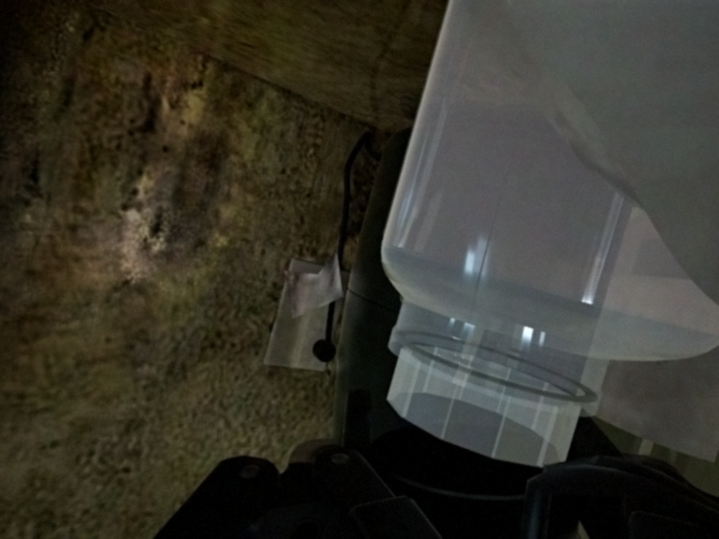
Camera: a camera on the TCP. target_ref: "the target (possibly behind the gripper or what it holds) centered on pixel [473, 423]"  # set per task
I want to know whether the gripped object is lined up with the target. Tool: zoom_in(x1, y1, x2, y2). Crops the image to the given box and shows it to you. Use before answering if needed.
zoom_in(320, 229, 630, 539)
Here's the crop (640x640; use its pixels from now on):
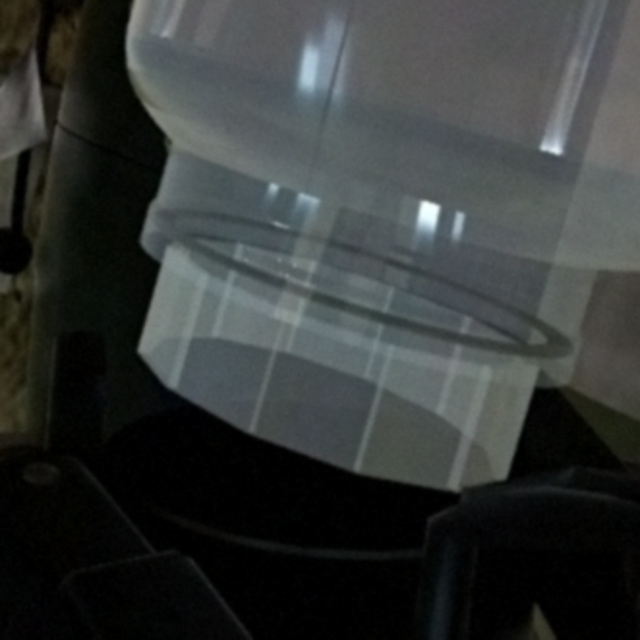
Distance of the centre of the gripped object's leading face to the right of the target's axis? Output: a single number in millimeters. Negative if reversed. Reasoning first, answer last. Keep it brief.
Leading end at (309, 464), target at (316, 401)
Gap along the axis ≈ 7.5 mm
Pushed straight on, it lands at (325, 410)
Its miss has a component of 10.9 px right
Scale that way ≈ 7.95 px/mm
Offset = 10.9 / 7.95 = 1.4 mm
Final answer: +1.4
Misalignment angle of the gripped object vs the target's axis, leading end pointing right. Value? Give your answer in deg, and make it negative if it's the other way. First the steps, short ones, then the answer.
Leading end at (309, 464)
10 mm back along its center line: (307, 540)
If it were straight, that would be at (288, 537)
The difference has a component of 19.3 px right
At about 8.04 px/mm, that's 19.3 / 8.04 = 2.4 mm
Its back end leans asin(2.4 / 10) = 14° that way, so its leading end points left
Final answer: -14
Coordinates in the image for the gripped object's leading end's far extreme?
(324, 402)
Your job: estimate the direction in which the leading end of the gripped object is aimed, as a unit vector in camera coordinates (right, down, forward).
[0.02, -1.00, -0.02]
